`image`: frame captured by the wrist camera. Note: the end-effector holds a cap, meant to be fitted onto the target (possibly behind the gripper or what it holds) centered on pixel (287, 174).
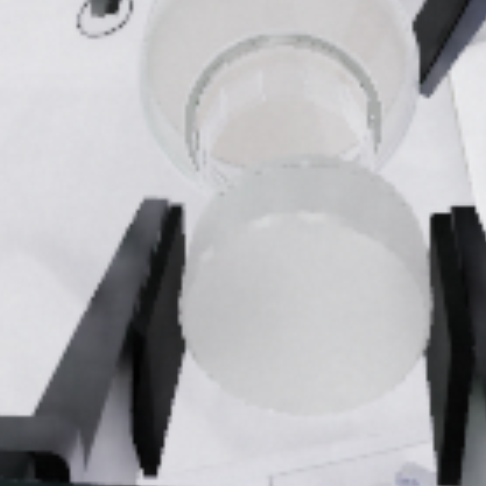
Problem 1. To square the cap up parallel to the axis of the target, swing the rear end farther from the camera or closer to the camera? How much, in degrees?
3° closer

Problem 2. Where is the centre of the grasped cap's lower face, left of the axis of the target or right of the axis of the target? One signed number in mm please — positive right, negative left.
2

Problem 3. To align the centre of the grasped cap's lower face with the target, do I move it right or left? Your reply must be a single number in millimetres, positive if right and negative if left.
-2

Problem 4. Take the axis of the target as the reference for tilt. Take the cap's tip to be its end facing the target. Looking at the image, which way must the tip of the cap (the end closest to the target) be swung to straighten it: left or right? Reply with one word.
left

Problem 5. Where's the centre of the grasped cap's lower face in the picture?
(308, 256)

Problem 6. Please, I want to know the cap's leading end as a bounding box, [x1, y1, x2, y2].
[191, 152, 426, 350]

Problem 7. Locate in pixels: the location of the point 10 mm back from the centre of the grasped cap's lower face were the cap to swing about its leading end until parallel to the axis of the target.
(312, 288)

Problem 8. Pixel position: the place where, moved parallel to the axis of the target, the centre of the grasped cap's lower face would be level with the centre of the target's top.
(299, 173)
